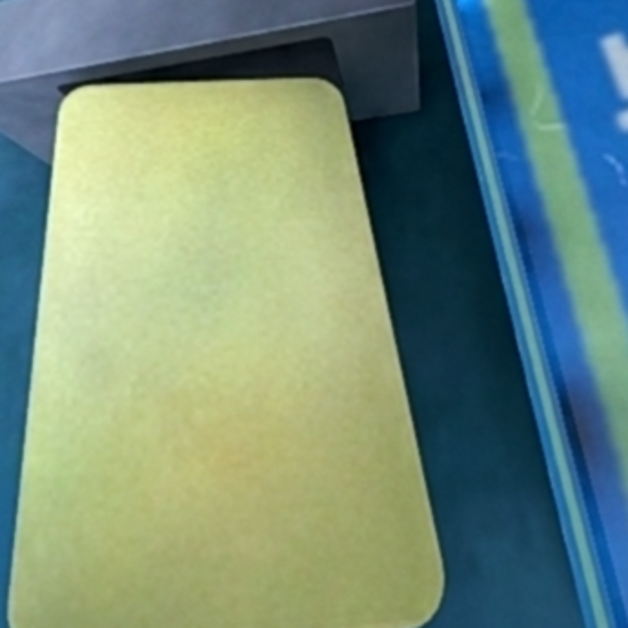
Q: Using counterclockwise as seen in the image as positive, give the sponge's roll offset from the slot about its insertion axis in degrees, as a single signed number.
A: -18.0
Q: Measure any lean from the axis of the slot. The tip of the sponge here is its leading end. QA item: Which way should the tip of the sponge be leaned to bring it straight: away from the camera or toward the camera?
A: The tip should be leaned 8.0° toward the camera.
